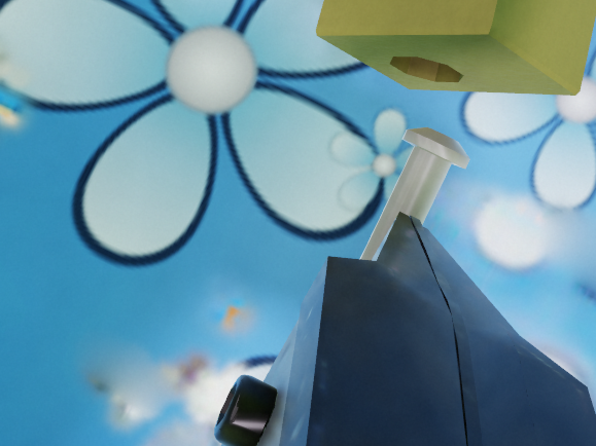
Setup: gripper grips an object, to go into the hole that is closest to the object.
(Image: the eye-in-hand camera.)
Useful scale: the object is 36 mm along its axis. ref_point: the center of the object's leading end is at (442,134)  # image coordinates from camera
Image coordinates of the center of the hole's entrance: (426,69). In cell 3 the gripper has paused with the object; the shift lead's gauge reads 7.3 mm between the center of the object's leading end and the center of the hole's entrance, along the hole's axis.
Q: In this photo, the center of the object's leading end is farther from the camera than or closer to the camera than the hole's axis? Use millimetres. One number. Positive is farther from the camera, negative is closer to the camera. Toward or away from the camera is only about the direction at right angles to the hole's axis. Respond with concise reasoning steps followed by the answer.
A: Leading end at (442,134), hole at (426,69)
Gap along the axis ≈ 7.3 mm
Pushed straight in, it lands at (456,74)
Its miss has a component of 2.1 px closer to the camera
Scale that way ≈ 2.32 px/mm
Offset = 2.1 / 2.32 = 0.9 mm
Answer: -0.9

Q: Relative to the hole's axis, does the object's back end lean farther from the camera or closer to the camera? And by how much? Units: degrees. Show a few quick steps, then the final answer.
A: If it were straight, the object would be seen about 77° from end-on
It's seen about 88° from end-on
Its back end leans 88 - 77 = 11° farther from the camera, so its leading end points closer to the camera
Answer: Farther, 11°

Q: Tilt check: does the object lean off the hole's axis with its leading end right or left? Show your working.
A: Leading end at (442,134)
10 mm back along its center line: (404,213)
If it were straight, that would be at (422,219)
The difference has a component of 18.4 px left
At about 8.94 px/mm, that's 18.4 / 8.94 = 2.1 mm
Its back end leans asin(2.1 / 10) = 12° that way, so its leading end points right
Answer: Right
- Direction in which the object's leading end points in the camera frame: [0.44, -0.90, 0.03]
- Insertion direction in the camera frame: [0.26, -0.94, 0.23]
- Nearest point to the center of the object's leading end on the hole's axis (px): (411,128)
